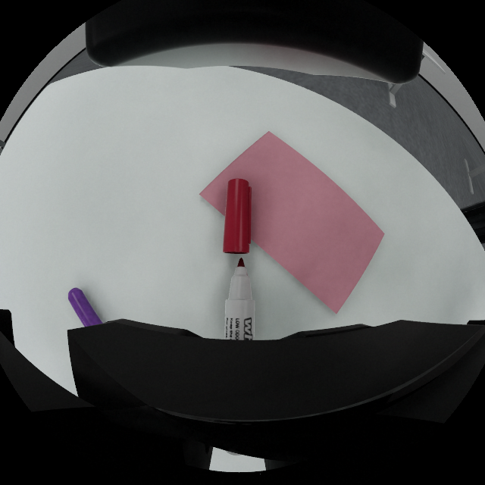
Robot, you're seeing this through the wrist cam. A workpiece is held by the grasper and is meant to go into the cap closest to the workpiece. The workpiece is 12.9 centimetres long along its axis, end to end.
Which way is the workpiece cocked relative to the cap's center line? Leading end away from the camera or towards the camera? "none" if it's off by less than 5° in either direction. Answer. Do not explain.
Away
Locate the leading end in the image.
(241, 257)
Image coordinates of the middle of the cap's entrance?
(236, 252)
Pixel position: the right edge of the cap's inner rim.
(247, 253)
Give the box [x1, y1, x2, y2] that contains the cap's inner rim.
[224, 251, 247, 253]
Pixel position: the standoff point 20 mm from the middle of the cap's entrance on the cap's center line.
(235, 287)
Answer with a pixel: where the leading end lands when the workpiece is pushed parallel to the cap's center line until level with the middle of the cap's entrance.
(241, 253)
